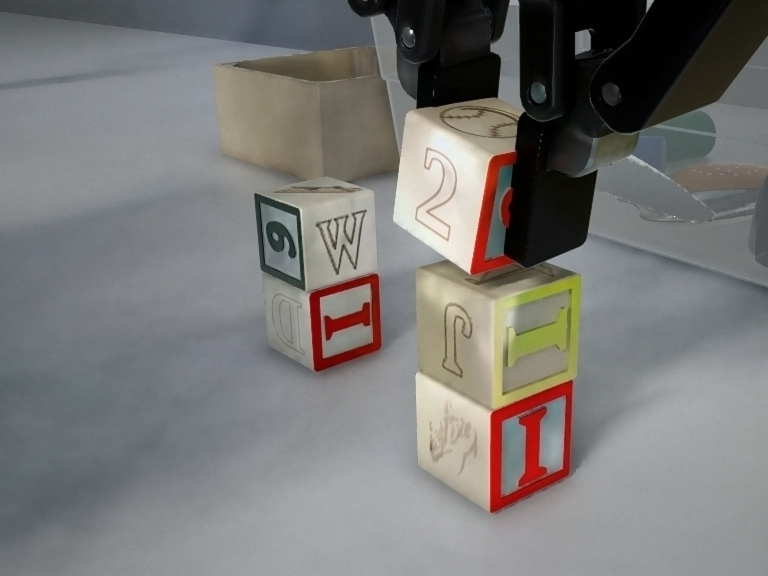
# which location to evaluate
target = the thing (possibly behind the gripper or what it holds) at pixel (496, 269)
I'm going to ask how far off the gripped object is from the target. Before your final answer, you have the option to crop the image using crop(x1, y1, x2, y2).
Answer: crop(270, 0, 650, 380)
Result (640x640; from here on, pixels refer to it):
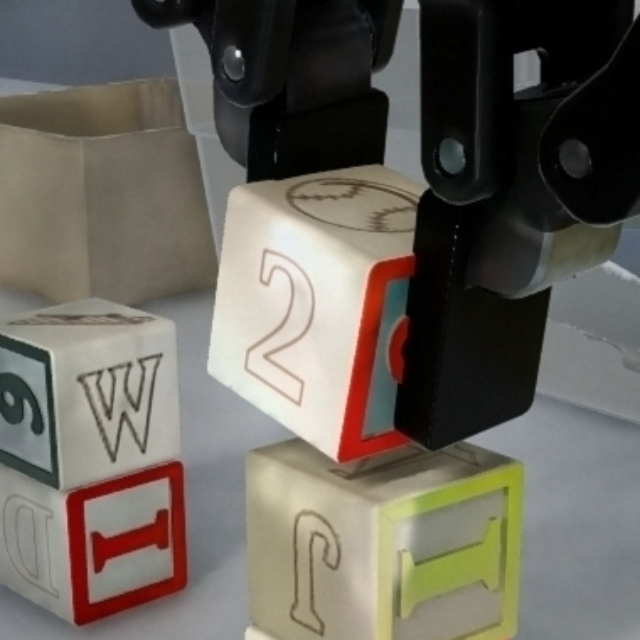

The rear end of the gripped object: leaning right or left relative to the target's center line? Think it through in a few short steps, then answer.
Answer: Bottom at [344, 399]
30 mm back along its center line: [377, 209]
If it were straight, that would be at [343, 198]
The difference has a component of 33.6 px right
At about 7.14 px/mm, that's 33.6 / 7.14 = 4.7 mm
Its rear end leans asin(4.7 / 30) = 9° that way, so its bottom points left
Final answer: right

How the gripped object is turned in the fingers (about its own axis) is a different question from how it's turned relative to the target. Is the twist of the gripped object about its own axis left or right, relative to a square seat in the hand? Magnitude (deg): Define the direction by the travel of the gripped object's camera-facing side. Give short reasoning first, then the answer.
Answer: Across its bottom, its midline runs from [279, 358] to [414, 444]
Square in the fingers, that would run from [278, 358] to [415, 444]
So it's rolled about 1° left
Final answer: left, 1 deg

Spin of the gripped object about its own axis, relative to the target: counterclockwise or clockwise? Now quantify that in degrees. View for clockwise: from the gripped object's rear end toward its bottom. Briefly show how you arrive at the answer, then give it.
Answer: Across its bottom, its midline runs from [279, 358] to [414, 444]
Matched to the target, that would run from [282, 357] to [411, 445]
So it's rolled about 2° counterclockwise
Final answer: counterclockwise, 2 deg

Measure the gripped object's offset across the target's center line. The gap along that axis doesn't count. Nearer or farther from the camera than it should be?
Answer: nearer

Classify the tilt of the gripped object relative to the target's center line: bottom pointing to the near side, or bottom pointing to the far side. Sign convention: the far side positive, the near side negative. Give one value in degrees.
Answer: 9

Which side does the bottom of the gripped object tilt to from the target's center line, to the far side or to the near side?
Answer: far side

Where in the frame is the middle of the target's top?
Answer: [382, 454]

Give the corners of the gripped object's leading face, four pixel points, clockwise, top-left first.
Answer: [203, 376], [350, 341], [486, 423], [336, 467]

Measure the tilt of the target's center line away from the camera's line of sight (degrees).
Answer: 70 deg

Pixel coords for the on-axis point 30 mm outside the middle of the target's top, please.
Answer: [383, 259]

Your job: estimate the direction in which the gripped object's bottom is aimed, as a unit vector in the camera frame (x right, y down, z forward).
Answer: [-0.11, 0.86, 0.50]

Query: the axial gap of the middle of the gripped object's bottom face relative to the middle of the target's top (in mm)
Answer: 9.4 mm

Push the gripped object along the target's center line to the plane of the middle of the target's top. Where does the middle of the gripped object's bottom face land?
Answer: [344, 459]
